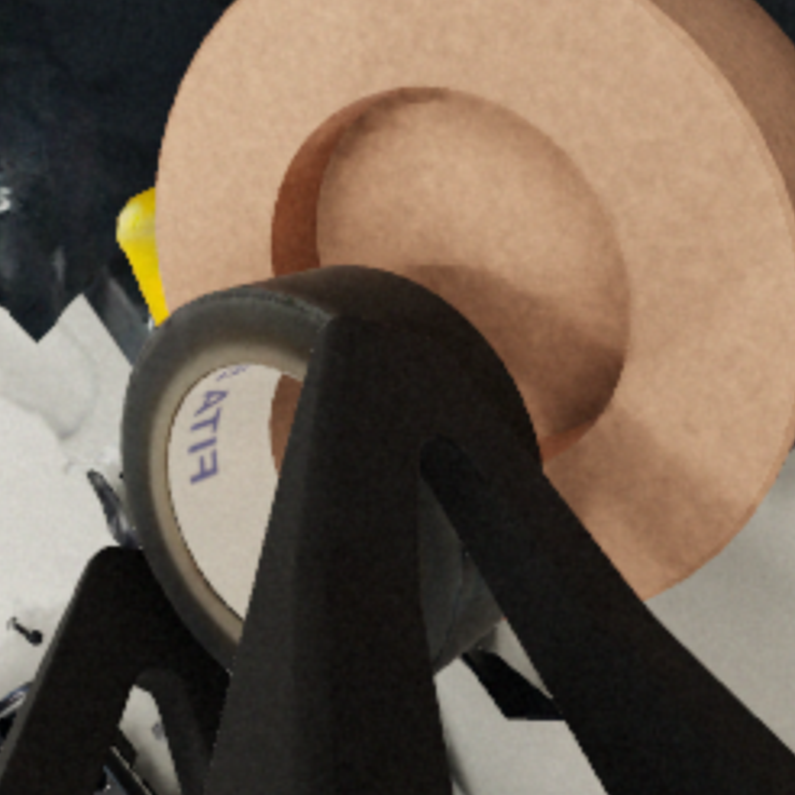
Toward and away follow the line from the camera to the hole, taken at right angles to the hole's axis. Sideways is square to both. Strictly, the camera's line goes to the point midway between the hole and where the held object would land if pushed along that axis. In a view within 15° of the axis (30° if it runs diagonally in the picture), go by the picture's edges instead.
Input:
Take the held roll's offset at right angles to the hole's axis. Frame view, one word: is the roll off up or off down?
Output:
down
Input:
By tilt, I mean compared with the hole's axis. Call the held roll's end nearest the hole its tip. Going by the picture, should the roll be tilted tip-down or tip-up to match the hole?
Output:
tip-up
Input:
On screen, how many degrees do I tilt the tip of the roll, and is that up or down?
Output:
8°, up
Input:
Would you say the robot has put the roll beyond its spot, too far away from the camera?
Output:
Yes
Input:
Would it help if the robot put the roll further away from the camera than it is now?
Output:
No
